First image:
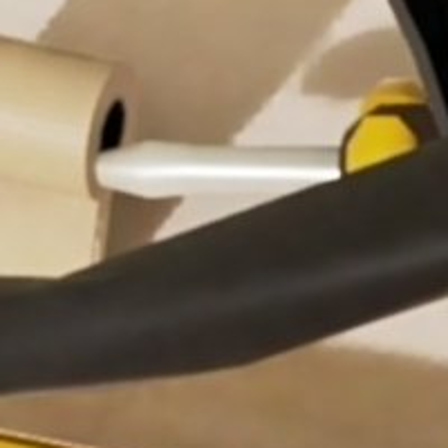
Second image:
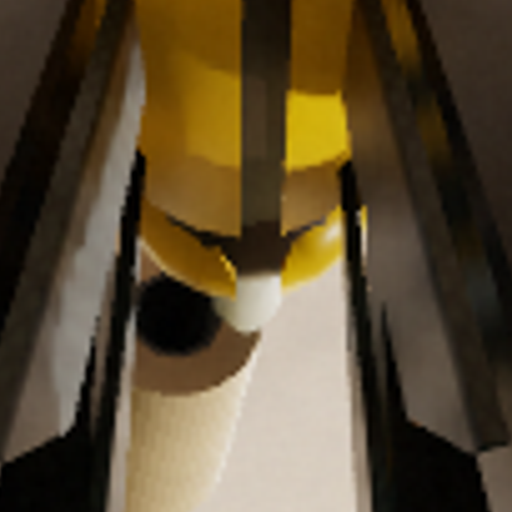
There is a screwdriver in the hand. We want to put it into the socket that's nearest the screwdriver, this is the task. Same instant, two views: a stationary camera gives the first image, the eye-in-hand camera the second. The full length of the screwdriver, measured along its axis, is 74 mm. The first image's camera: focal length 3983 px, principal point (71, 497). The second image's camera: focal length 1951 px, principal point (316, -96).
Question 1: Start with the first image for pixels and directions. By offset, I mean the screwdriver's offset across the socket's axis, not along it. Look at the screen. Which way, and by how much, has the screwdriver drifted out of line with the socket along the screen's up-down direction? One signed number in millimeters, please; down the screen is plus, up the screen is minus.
+3.6 mm

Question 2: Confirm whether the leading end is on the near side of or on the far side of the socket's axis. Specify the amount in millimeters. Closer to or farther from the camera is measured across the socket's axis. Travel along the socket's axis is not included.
4.1 mm to the near side

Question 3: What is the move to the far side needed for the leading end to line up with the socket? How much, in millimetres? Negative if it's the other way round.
4.1

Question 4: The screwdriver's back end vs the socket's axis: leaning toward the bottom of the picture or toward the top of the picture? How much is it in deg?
12° up

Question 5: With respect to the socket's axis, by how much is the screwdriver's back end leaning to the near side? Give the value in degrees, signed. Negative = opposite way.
1

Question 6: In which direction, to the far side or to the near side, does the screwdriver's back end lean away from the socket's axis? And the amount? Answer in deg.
1° to the near side

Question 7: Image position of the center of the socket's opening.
(112, 132)

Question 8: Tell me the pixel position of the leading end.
(102, 169)

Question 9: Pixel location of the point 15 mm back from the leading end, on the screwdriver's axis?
(251, 168)

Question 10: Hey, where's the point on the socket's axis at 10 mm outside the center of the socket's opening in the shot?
(208, 153)

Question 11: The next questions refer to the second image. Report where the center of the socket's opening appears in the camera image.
(175, 313)

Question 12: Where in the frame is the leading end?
(246, 313)

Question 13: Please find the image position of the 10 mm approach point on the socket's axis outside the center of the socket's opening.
(188, 251)

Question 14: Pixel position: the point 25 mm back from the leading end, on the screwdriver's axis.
(247, 197)

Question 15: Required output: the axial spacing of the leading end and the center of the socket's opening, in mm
1.2

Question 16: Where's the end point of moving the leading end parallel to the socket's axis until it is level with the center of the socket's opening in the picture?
(244, 320)

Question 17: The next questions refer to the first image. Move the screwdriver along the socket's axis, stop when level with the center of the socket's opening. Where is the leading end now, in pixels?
(90, 166)
